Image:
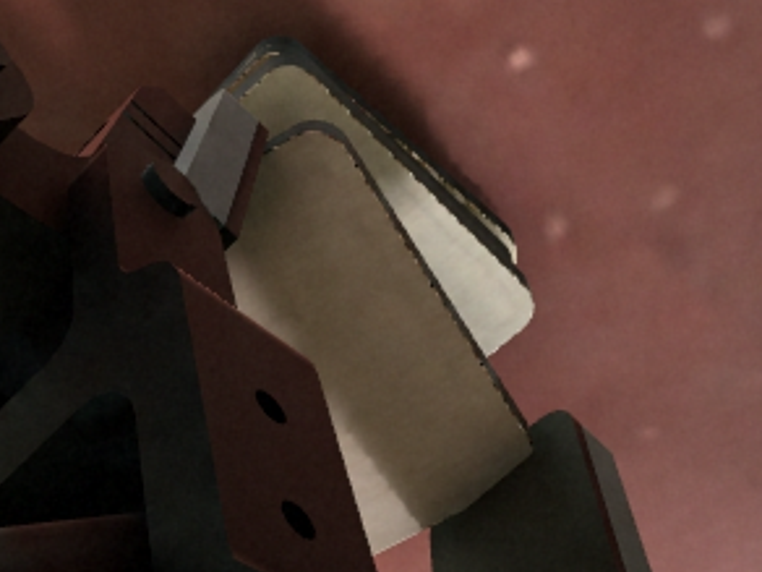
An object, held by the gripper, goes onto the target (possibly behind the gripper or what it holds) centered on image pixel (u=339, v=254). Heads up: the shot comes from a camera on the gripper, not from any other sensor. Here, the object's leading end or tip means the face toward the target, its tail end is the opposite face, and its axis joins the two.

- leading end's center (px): (330, 340)
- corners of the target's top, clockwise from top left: (130, 199), (289, 50), (550, 309), (385, 440)
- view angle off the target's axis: 24 degrees
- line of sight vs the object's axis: 25 degrees
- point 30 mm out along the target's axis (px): (332, 366)
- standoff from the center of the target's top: 22.3 mm
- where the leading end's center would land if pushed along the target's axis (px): (335, 259)

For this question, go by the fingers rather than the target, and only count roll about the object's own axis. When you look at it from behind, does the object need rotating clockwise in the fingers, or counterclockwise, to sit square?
counterclockwise

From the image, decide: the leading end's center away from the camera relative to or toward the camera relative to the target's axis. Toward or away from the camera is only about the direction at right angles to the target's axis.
away

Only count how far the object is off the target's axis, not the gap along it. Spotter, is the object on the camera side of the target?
No

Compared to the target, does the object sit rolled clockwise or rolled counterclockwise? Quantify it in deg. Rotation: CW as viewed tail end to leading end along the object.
clockwise, 13 degrees

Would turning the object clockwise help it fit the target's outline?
No.
